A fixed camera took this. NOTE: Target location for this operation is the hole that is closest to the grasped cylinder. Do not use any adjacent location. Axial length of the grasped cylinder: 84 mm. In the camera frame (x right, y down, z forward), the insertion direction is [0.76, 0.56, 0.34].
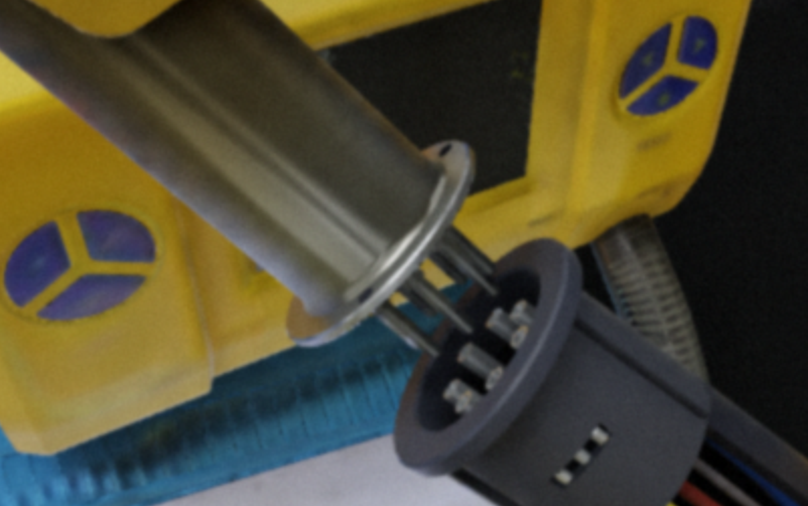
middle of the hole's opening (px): [475, 347]
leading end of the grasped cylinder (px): [461, 313]
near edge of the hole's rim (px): [504, 368]
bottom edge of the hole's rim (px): [419, 427]
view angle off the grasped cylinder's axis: 67 degrees
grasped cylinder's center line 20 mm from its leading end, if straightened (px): [319, 214]
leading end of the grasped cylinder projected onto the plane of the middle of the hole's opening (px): [470, 320]

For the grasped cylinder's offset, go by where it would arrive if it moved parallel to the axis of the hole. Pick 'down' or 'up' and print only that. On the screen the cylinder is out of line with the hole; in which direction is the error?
up

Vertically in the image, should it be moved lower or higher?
Lower

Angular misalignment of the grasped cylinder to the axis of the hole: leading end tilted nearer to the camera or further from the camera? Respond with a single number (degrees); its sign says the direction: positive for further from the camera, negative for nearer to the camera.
+4

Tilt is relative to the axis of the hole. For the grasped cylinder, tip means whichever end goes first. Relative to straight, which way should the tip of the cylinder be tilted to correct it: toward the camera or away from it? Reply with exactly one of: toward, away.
toward

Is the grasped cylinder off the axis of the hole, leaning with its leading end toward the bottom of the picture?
yes

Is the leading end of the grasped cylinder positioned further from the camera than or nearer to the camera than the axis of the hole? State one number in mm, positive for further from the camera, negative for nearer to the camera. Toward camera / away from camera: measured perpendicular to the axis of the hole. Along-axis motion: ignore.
+6.4

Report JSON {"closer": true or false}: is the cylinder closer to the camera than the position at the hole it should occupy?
{"closer": false}
